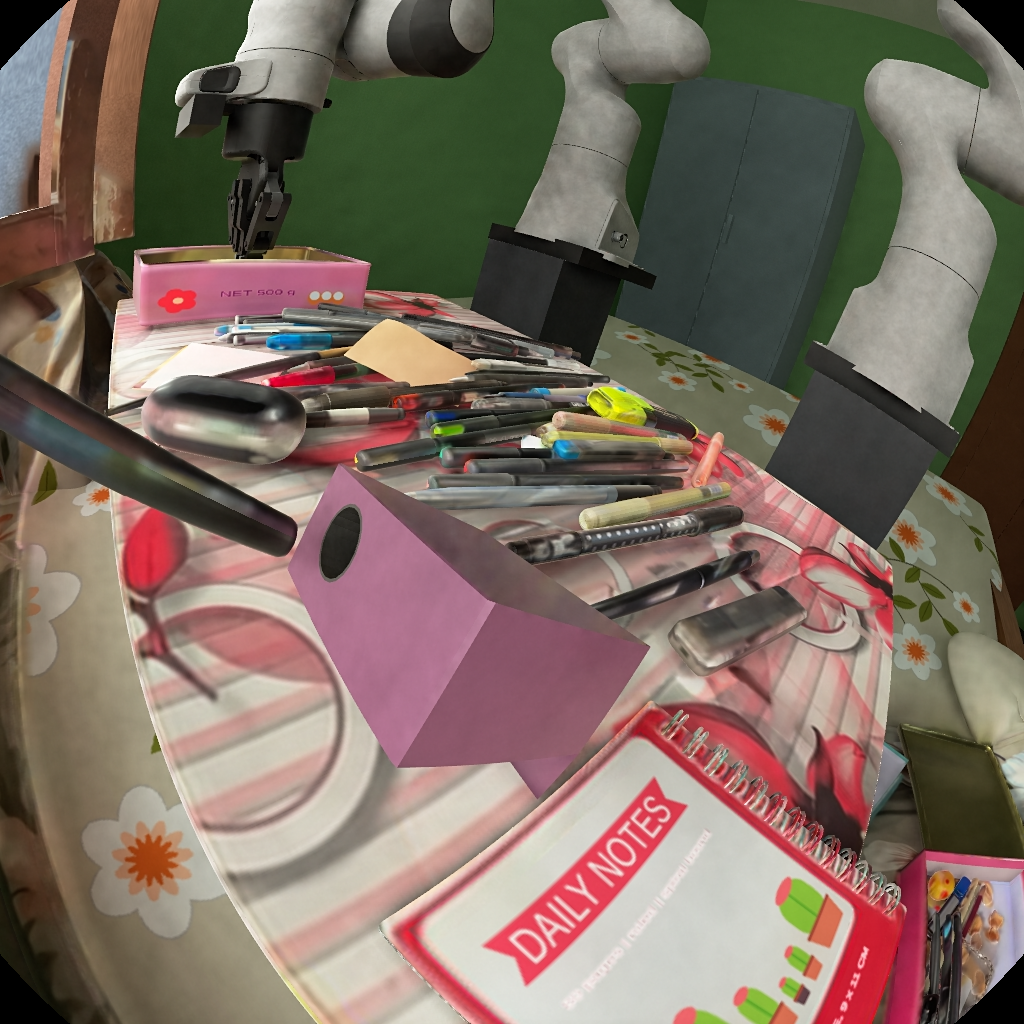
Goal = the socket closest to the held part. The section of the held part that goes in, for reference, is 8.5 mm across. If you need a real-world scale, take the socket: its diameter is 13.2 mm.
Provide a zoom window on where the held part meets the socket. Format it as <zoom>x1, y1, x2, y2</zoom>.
<zoom>110, 350, 410, 650</zoom>
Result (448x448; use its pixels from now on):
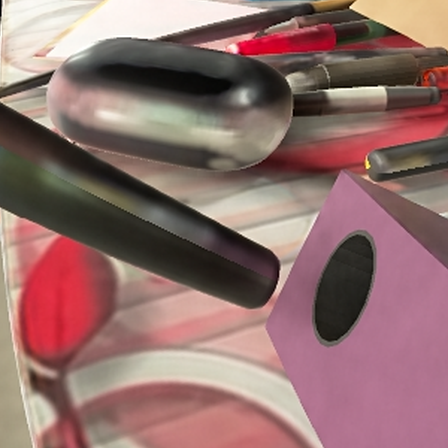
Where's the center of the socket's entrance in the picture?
[342, 287]
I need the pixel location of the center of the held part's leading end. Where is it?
[270, 284]
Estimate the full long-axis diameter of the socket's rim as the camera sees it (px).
111 px
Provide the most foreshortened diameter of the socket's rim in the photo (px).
49 px
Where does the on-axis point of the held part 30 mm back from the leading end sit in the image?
[32, 172]
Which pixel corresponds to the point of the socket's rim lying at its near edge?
[367, 295]
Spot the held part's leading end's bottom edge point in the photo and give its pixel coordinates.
[258, 313]
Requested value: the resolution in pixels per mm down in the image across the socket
8.4
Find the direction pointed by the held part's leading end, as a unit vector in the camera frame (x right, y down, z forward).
[0.61, 0.39, 0.69]
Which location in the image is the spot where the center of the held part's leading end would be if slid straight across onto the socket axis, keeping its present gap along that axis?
[281, 264]
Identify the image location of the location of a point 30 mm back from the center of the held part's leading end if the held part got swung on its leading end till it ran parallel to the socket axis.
[26, 186]
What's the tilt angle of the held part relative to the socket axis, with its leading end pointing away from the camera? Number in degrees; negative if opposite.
+0.6
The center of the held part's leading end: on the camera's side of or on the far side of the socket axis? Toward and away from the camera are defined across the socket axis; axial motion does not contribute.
Far side
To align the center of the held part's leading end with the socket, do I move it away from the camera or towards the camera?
Towards
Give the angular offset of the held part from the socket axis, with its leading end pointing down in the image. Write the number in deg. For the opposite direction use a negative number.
+3.0
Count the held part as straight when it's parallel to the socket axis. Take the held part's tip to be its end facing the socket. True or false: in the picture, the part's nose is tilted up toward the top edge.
False
